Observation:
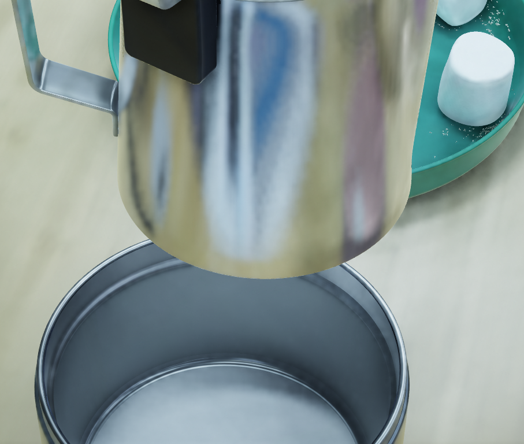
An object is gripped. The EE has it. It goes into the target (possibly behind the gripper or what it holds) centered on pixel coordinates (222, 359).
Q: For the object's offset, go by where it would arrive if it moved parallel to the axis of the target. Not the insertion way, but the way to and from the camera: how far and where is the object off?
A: 1.0 mm too close to the camera

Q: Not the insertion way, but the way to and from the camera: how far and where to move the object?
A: 1.0 mm farther from the camera

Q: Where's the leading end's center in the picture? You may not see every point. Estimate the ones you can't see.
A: [264, 171]

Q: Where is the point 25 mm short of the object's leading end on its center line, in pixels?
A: [265, 102]

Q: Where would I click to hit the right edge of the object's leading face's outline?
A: [410, 171]

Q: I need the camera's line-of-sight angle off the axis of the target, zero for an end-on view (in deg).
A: 39

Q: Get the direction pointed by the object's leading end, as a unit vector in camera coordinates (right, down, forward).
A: [-0.02, 0.70, 0.72]

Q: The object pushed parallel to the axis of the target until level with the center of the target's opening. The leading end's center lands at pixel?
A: [262, 361]

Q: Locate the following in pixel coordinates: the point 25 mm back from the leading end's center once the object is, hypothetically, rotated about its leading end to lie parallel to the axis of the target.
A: [265, 102]
